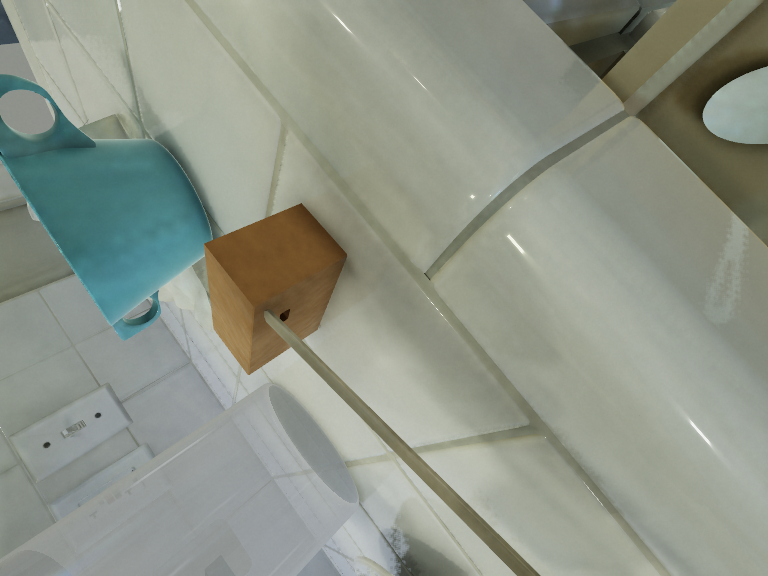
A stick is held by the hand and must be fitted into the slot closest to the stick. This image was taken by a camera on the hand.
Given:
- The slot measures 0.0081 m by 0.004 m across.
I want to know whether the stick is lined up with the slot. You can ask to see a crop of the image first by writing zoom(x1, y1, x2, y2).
zoom(210, 290, 330, 410)
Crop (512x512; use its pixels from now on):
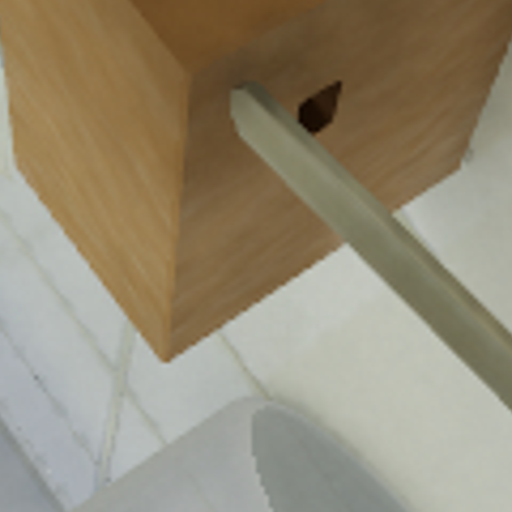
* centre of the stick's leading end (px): [238, 99]
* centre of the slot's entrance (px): [316, 113]
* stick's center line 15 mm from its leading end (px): [377, 237]
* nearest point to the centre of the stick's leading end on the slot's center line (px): [322, 120]
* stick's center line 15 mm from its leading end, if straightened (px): [370, 265]
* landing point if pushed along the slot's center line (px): [232, 91]
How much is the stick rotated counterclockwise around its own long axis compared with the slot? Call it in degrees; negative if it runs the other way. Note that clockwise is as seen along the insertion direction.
-7
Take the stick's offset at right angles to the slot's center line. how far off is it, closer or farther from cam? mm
closer, 15 mm
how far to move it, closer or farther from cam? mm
farther, 15 mm
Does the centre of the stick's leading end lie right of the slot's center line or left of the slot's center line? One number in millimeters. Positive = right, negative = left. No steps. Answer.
-4
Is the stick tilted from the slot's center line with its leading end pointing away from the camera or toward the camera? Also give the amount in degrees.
12° away
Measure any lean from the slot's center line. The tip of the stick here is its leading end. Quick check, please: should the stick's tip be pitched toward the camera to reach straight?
Yes
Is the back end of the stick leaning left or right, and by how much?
Right, 6°
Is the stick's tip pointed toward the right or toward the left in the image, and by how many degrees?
Toward the left, 6°
